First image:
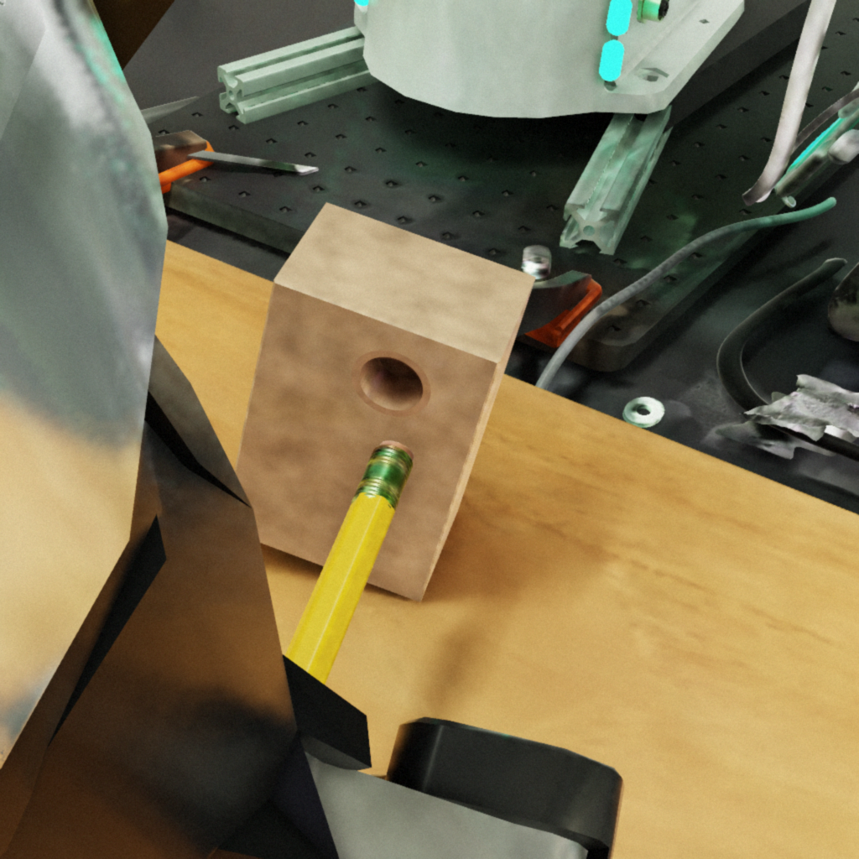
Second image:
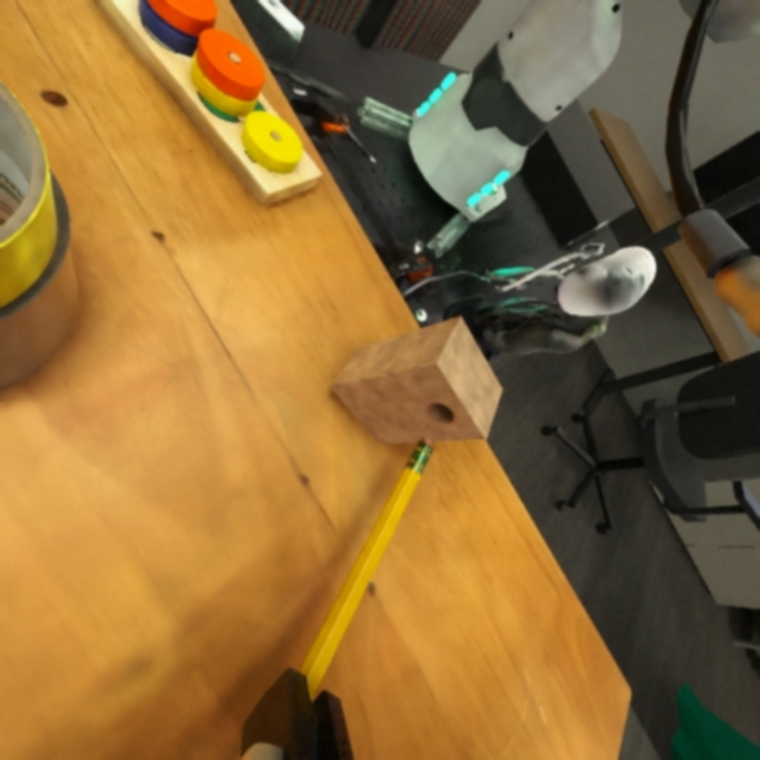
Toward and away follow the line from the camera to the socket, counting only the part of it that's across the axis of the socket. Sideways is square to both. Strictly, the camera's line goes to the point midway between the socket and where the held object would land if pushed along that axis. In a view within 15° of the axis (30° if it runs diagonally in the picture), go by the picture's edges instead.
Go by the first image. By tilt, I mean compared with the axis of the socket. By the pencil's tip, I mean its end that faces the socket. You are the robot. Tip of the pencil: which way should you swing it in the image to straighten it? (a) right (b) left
a
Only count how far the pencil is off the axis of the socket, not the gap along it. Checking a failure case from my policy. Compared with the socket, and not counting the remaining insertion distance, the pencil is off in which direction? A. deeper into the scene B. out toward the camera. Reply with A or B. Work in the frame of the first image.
A
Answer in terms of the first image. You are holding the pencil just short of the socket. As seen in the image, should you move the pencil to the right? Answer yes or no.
No
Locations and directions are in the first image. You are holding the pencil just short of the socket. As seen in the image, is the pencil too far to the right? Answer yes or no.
Yes
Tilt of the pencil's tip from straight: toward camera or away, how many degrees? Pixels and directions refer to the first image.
Toward, 4°
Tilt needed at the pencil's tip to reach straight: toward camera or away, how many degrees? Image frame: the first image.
Away, 4°
